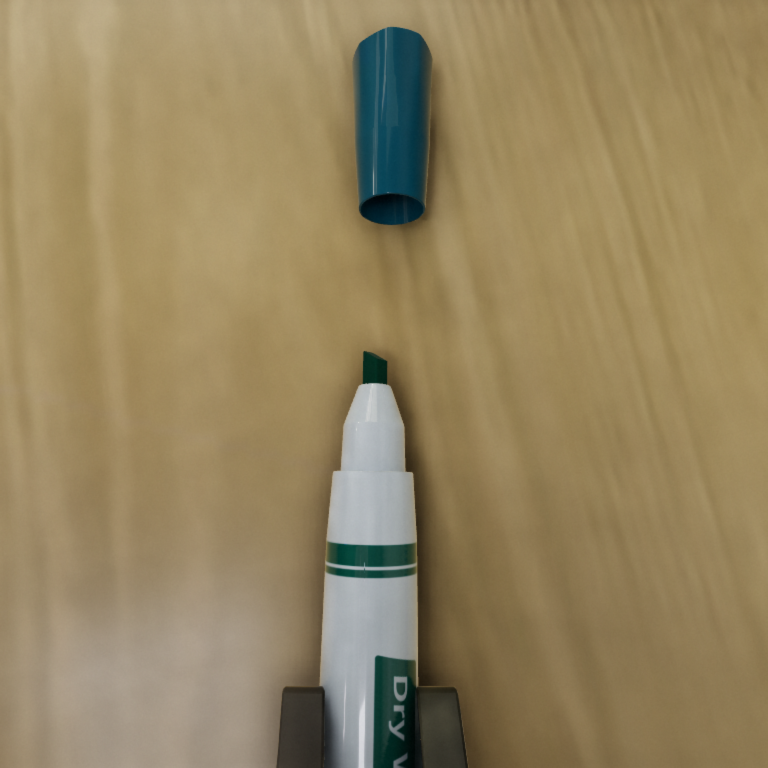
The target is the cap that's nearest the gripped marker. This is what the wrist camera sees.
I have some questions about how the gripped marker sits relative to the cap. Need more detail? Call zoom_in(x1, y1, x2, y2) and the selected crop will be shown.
zoom_in(170, 40, 610, 480)
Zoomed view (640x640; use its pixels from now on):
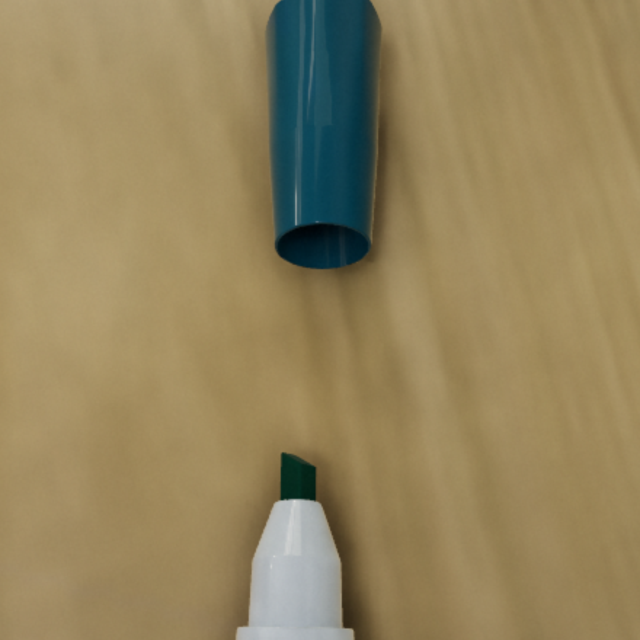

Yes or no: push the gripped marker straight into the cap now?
No. Shift the gripped marker 3.8 mm to the right and 3.4 mm toward the viewer. Then guide it straight in.
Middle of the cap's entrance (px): (322, 247)
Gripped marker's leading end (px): (294, 451)
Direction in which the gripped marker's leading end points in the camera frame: [0.02, -0.98, 0.19]

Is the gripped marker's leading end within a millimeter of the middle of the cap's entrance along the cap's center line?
No
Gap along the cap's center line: 29.1 mm
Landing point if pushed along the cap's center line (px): (296, 258)
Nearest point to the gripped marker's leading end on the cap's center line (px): (322, 446)
